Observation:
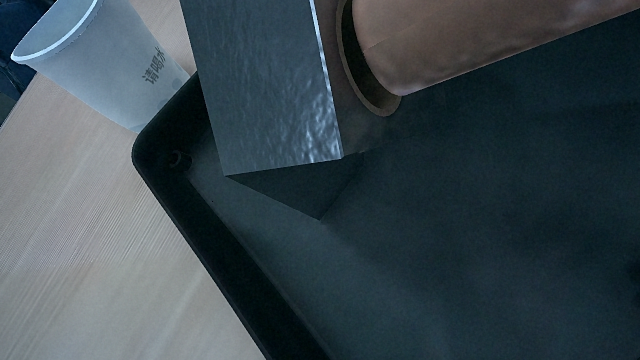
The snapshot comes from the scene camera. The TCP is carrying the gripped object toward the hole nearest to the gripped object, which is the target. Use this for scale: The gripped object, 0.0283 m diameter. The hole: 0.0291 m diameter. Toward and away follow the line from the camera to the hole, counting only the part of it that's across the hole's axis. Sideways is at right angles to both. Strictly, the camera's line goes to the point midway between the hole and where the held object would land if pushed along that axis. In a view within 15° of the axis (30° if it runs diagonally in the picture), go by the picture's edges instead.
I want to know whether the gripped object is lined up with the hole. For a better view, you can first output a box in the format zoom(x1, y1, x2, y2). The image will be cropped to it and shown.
zoom(270, 0, 460, 190)
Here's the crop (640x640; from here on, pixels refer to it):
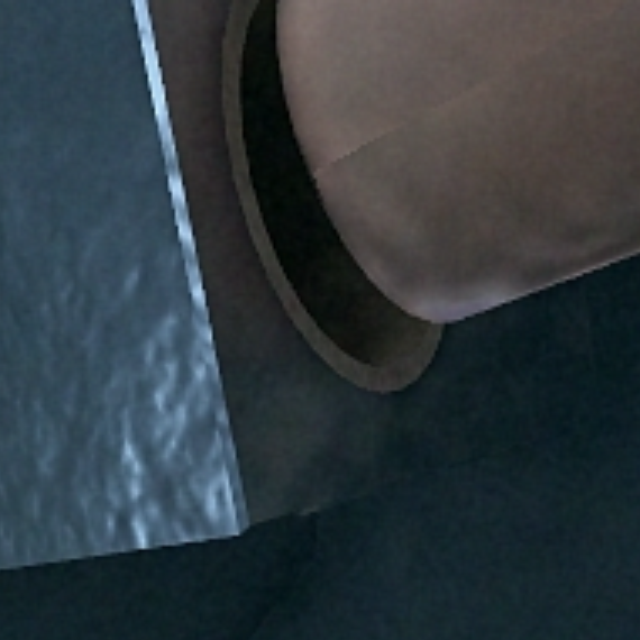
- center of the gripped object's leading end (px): (383, 140)
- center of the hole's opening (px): (354, 179)
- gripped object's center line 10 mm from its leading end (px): (513, 71)
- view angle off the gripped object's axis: 68 deg
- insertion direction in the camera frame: [-0.75, 0.07, 0.66]
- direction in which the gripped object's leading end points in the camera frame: [-0.73, 0.15, 0.66]
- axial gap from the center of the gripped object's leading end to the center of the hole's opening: 4 mm
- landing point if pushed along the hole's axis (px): (342, 157)
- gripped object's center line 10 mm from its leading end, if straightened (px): (516, 84)
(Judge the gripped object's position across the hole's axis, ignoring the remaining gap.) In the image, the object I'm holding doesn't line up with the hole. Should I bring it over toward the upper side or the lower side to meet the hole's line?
lower
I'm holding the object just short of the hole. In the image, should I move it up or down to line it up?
down
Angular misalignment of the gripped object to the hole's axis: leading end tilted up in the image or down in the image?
down
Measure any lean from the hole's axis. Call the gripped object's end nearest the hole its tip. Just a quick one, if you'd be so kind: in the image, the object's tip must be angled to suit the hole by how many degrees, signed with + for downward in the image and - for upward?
-5°
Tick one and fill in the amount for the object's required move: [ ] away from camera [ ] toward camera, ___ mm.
Away from camera, 1 mm
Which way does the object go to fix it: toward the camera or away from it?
Away from the camera, 1 mm.
